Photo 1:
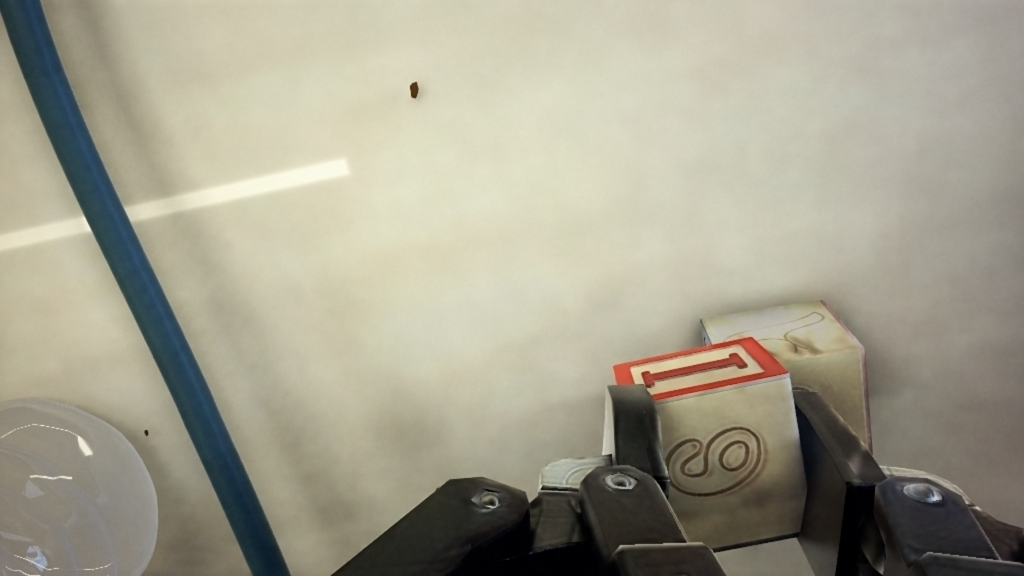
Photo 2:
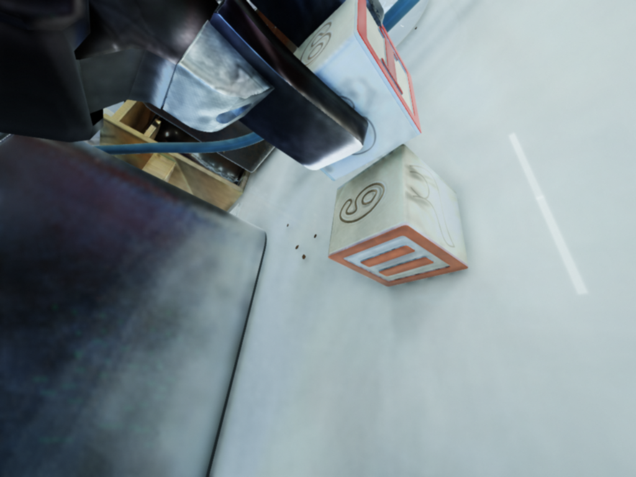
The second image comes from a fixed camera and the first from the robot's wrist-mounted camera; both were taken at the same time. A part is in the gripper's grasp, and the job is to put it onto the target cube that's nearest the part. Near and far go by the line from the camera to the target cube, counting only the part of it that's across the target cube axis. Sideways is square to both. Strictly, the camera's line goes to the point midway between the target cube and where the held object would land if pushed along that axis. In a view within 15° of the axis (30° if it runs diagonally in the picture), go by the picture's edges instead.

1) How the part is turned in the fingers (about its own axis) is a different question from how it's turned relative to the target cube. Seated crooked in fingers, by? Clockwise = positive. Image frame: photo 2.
-13°

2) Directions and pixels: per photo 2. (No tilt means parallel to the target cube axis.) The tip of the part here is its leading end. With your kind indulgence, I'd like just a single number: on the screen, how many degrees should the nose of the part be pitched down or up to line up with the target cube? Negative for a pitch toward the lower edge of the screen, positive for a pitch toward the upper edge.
+6°

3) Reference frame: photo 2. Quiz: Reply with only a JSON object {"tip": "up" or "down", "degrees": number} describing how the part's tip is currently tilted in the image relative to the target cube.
{"tip": "down", "degrees": 6}

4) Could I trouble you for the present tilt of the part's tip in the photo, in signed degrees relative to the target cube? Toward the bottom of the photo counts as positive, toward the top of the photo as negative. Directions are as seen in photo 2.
+6°

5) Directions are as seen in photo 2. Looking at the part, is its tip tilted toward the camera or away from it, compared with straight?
away

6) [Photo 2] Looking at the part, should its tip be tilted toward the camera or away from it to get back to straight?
toward

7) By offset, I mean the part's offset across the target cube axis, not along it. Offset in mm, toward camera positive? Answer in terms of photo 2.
-15.3 mm

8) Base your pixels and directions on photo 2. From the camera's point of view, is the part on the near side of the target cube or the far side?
The far side.

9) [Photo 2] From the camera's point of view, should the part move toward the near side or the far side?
Toward the near side.

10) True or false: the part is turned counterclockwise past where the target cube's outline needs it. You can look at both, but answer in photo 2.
True

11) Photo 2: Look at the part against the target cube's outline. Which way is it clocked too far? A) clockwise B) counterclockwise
B

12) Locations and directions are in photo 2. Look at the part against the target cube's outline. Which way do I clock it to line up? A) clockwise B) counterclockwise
A

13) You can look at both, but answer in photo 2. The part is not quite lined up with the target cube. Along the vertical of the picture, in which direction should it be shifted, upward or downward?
Downward
